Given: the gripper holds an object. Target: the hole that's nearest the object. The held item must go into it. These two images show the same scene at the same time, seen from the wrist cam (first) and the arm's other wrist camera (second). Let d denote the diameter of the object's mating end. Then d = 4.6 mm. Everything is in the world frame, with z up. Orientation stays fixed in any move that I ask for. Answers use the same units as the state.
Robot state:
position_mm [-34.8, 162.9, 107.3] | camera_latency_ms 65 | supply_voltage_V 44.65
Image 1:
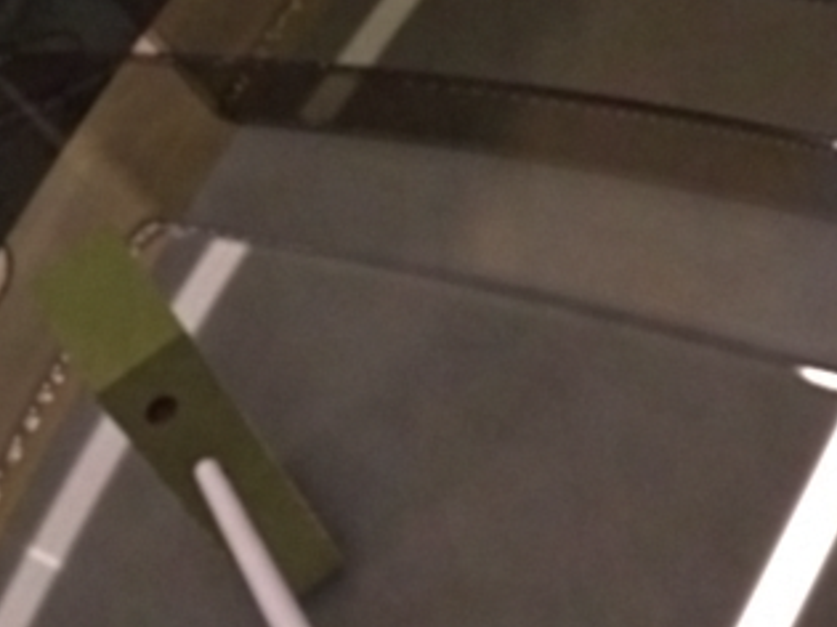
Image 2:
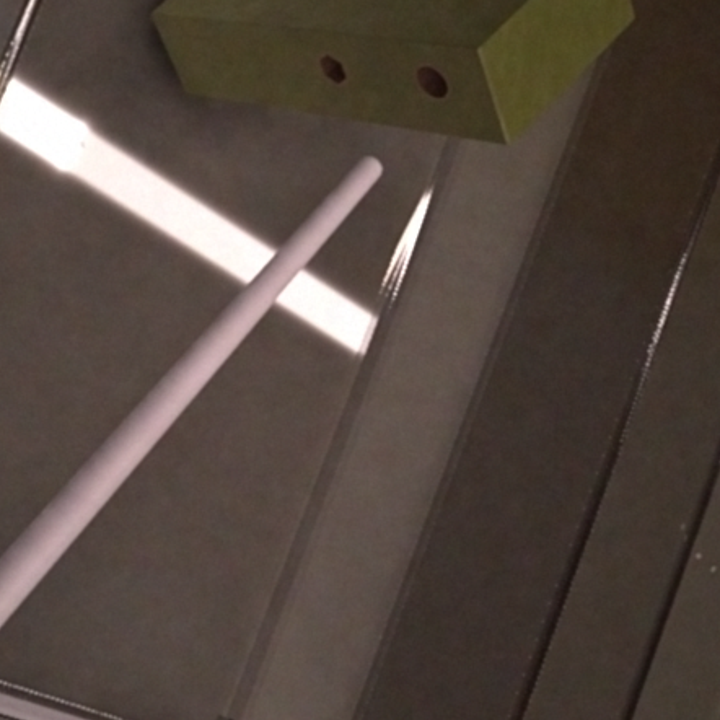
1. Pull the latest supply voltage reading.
44.65 V
